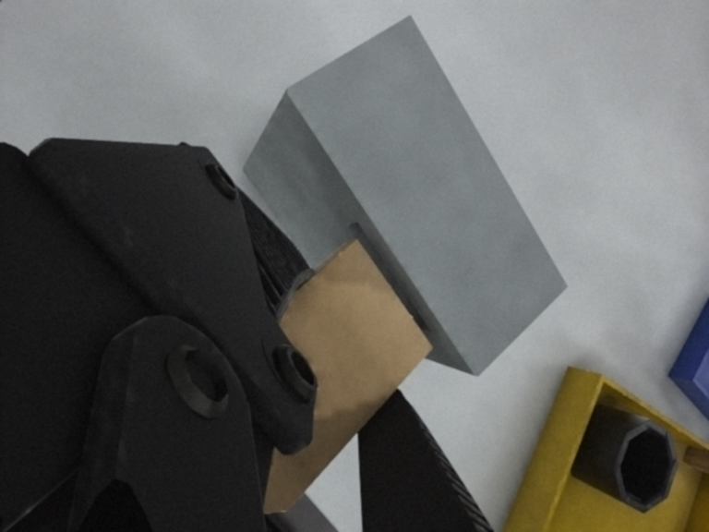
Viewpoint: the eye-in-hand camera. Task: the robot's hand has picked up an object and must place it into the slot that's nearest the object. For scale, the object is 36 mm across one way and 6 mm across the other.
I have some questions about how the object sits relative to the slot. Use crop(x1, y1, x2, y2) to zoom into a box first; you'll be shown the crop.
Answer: crop(230, 170, 520, 460)
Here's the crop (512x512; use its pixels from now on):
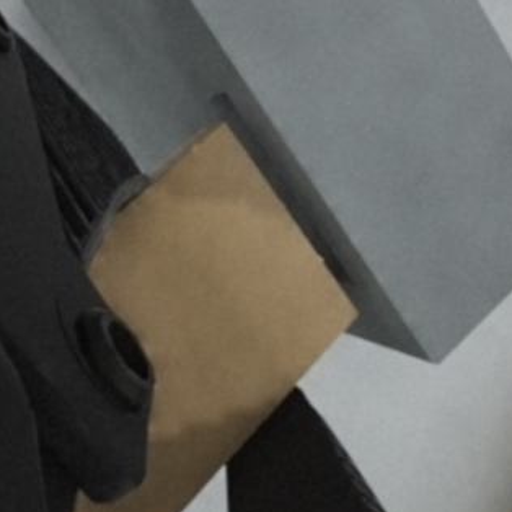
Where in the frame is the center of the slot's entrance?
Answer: (282,191)
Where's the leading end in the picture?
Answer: (284,221)
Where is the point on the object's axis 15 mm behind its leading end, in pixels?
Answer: (214,288)
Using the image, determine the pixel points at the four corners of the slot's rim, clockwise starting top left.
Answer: (208,96), (225,91), (356,285), (333,280)
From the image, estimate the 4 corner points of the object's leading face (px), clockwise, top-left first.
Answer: (205,125), (225,120), (360,313), (336,310)
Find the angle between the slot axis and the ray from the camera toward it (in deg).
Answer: 70
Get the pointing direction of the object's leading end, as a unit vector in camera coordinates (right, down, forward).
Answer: [0.68, -0.61, 0.41]
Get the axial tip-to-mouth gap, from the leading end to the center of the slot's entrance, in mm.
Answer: 5.2
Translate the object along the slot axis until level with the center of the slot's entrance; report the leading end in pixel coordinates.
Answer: (309,199)
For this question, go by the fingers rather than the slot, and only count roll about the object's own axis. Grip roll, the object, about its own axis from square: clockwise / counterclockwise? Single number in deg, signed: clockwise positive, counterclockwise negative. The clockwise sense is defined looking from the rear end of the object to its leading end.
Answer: 0
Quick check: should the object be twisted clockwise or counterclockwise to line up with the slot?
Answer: counterclockwise
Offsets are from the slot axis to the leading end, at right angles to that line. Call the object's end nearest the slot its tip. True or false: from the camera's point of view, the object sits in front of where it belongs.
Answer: True
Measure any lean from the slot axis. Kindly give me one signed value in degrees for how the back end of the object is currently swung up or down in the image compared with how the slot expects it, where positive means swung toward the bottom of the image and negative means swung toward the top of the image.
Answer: +4°
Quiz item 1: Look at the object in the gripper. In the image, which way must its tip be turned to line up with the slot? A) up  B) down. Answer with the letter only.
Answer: B
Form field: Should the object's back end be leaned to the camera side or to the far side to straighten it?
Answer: The back end should be leaned 7° to the far side.
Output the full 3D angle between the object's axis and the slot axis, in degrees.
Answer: 8
